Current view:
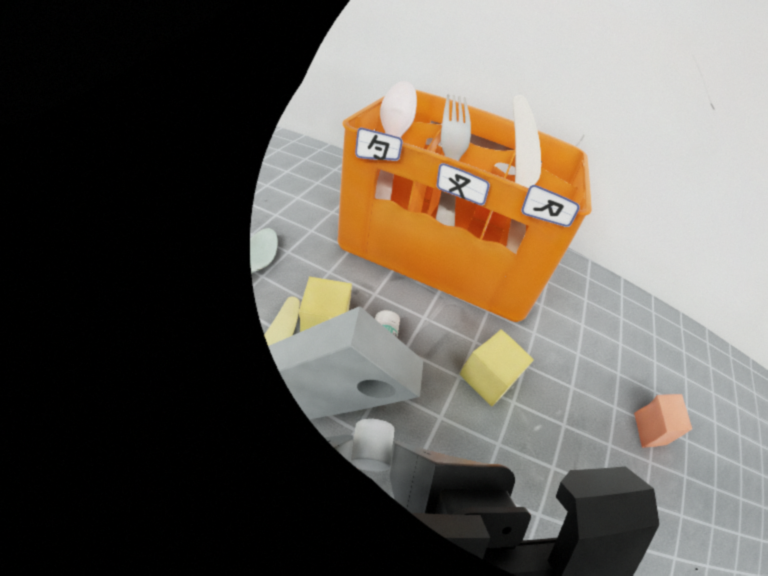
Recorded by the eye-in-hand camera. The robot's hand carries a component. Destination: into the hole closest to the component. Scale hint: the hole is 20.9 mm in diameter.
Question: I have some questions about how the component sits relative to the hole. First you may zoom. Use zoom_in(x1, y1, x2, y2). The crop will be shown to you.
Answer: zoom_in(280, 340, 430, 490)
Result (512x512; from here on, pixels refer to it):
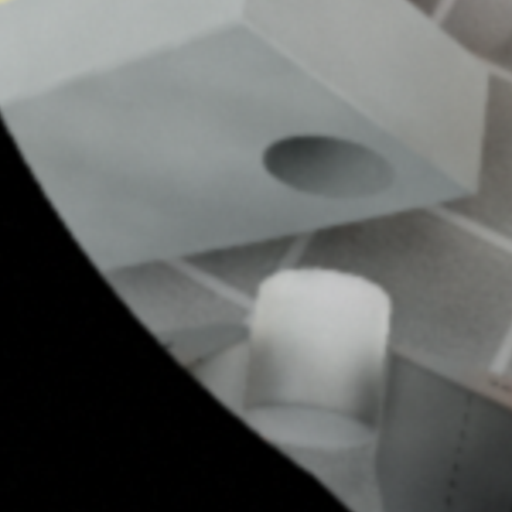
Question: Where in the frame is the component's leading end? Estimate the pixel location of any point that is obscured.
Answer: (324, 296)
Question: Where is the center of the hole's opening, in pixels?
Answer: (328, 168)
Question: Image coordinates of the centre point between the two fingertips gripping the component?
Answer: (322, 359)
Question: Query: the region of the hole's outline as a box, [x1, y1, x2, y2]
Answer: [262, 135, 395, 198]
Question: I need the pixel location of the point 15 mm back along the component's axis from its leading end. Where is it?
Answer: (311, 388)
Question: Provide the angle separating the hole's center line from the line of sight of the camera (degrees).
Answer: 63.1
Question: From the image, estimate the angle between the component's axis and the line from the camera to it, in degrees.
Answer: 65.3
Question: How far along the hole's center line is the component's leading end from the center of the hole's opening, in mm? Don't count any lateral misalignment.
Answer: 21.6 mm
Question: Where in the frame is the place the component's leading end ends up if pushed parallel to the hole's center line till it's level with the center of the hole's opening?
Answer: (345, 171)
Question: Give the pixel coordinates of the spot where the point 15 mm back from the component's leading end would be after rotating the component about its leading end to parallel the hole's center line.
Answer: (309, 390)
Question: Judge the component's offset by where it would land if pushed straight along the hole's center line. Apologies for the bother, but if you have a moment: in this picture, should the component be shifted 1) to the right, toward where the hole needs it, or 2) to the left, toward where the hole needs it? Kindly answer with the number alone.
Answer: 2
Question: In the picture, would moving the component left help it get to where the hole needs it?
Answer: Yes
